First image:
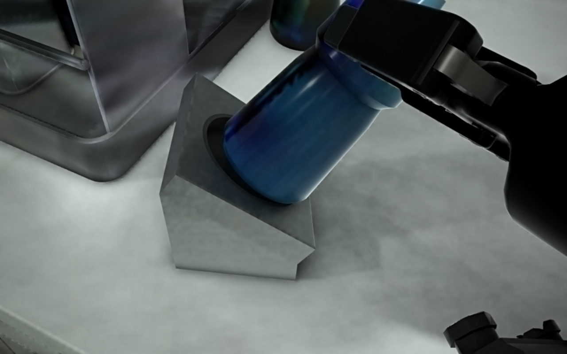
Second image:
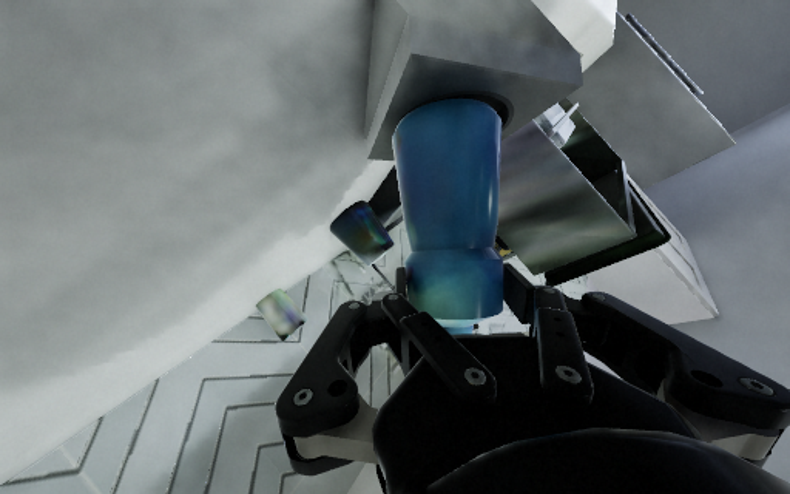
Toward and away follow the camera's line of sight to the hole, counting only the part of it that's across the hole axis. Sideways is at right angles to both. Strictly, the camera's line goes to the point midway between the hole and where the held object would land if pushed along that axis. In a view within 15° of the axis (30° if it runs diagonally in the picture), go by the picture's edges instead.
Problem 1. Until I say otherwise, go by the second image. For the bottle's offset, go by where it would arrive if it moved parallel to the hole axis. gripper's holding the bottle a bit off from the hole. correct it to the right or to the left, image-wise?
to the right

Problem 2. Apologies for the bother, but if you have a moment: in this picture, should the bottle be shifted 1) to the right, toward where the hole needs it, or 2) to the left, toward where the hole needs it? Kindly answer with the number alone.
1

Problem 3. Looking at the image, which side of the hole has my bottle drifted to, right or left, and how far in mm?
Left, 5.1 mm

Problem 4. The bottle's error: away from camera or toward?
Toward the camera.

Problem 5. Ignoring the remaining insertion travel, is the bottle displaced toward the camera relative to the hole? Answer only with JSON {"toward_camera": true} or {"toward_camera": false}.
{"toward_camera": true}

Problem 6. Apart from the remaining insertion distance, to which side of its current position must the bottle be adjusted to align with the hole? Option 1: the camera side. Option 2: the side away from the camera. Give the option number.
2
